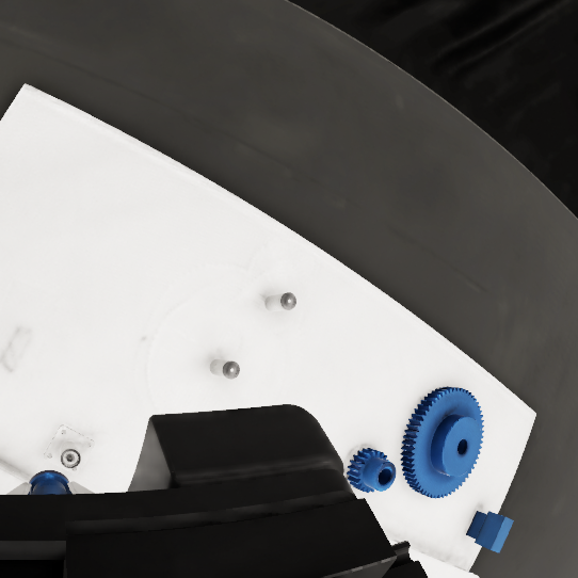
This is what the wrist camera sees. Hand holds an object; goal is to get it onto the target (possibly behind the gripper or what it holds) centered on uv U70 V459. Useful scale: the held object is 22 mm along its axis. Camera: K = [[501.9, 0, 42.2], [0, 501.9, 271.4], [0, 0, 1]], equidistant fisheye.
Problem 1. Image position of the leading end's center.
(49, 487)

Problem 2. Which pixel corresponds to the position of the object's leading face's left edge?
(27, 487)

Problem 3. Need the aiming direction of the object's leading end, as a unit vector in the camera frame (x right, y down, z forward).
[0.00, -0.13, 0.99]

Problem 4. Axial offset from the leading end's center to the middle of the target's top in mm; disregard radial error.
Can't tell exactly from nearly end-on: probably 28 to 50 mm. A look from the side would help.

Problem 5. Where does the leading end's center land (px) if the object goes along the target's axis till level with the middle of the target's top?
(48, 460)

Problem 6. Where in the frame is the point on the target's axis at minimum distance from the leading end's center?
(75, 485)

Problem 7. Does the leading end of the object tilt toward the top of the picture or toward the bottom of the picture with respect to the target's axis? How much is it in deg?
14.0 deg up

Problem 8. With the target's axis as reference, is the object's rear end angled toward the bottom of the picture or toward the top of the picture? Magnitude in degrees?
14.0 deg down

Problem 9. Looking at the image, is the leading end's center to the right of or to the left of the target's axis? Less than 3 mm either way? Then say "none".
Left
